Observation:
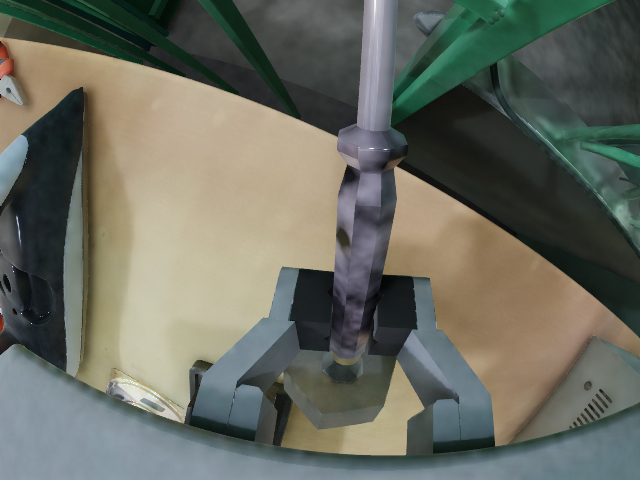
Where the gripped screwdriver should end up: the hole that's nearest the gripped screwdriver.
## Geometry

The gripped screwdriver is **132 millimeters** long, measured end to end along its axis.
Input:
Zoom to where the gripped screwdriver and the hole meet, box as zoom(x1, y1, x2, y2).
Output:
zoom(290, 270, 450, 430)
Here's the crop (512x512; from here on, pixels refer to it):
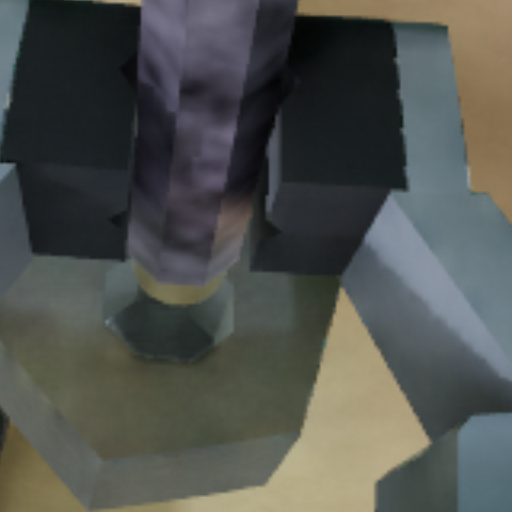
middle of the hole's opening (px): [169, 302]
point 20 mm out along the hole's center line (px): [197, 201]
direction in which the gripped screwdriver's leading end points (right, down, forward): [0.00, 0.78, 0.63]
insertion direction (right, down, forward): [-0.08, 0.81, 0.58]
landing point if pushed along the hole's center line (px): [167, 307]

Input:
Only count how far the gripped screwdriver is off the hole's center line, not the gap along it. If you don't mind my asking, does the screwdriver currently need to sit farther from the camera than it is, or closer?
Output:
farther

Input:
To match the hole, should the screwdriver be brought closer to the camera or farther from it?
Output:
Farther

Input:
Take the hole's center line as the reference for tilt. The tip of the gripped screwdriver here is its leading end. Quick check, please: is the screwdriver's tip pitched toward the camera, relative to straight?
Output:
No

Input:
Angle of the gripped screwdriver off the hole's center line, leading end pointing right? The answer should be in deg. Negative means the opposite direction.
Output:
3

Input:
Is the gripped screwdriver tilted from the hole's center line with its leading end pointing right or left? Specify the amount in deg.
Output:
right, 3°

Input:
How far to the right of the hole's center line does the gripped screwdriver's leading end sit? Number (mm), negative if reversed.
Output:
0
